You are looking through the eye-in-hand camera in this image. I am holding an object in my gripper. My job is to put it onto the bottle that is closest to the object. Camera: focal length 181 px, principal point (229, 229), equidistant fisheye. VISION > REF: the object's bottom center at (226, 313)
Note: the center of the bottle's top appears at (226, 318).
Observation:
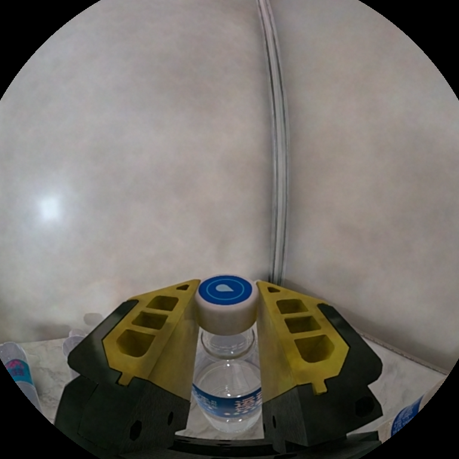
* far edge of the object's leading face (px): (225, 295)
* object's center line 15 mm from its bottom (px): (225, 288)
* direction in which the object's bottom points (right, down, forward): [0.02, 0.96, 0.27]
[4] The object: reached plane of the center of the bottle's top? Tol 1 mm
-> no
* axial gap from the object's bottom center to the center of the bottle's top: 6 mm
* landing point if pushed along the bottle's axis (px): (226, 321)
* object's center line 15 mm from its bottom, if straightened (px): (224, 289)
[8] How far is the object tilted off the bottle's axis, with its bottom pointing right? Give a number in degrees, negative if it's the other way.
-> -0.9
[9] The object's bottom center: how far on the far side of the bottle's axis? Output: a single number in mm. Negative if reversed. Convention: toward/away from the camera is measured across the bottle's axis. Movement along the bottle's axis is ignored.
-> -2
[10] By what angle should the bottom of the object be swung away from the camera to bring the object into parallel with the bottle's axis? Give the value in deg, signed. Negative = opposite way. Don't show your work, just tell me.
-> 0.8
